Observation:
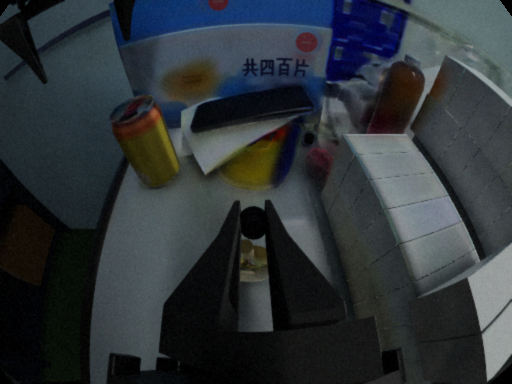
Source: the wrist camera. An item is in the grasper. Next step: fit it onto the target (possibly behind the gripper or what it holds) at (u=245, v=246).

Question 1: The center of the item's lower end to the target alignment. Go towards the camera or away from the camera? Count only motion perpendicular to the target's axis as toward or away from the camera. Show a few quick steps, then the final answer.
Bottom at (253, 230), target at (245, 246)
Gap along the axis ≈ 30.3 mm
Pushed straight on, it lands at (254, 248)
Its miss has a component of 3.2 px towards the camera
Scale that way ≈ 1.26 px/mm
Offset = 3.2 / 1.26 = 2.5 mm
So: away
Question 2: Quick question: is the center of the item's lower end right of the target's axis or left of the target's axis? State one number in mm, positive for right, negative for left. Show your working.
Bottom at (253, 230), target at (245, 246)
Gap along the axis ≈ 30.3 mm
Pushed straight on, it lands at (254, 248)
Its miss has a component of 9.3 px right
Scale that way ≈ 1.37 px/mm
Offset = 9.3 / 1.37 = 6.8 mm
So: 6.8
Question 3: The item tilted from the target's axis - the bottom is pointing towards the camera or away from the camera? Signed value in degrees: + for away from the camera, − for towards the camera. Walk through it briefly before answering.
If it were straight, the item would be seen about 26° from end-on
It's seen about 39° from end-on
Its top leans 39 - 26 = 13° away from the camera, so its bottom points towards the camera
So: -13
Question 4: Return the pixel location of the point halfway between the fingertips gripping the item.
(252, 206)
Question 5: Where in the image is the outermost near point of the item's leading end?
(255, 240)
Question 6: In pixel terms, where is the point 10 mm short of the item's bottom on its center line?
(253, 219)
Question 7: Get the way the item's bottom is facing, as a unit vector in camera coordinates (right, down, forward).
[0.01, 0.75, 0.66]
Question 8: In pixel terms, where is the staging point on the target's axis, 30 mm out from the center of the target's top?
(242, 227)
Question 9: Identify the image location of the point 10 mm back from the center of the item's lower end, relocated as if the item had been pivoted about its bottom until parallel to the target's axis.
(253, 222)
